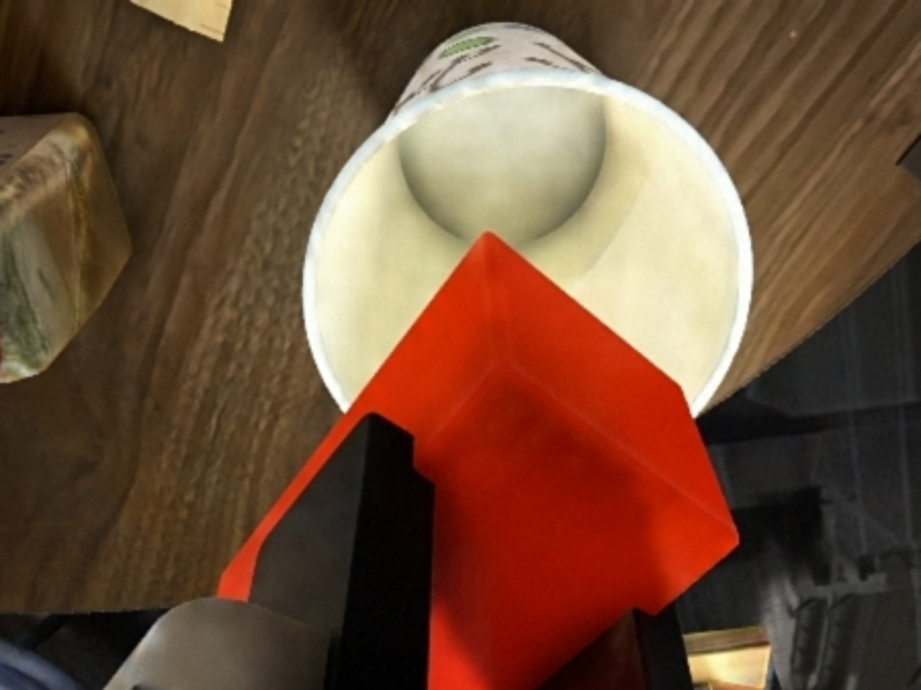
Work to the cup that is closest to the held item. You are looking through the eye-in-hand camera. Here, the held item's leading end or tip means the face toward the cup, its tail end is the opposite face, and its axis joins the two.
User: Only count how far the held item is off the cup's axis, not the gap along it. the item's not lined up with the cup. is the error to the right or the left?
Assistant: to the left

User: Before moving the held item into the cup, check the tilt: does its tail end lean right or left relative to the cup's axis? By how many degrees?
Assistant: right, 0.7°

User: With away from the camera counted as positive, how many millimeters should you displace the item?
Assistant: 18.0 mm

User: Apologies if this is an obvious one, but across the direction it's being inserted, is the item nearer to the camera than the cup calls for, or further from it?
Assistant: nearer
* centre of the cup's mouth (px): [528, 315]
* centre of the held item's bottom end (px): [436, 485]
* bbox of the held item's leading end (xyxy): [217, 226, 689, 666]
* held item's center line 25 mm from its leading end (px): [439, 627]
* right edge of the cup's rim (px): [741, 296]
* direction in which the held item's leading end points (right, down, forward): [-0.04, -0.67, 0.75]
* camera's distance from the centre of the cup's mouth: 19.7 cm
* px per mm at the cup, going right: 5.1
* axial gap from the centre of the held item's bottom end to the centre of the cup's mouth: 80.5 mm
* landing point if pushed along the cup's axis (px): [438, 233]
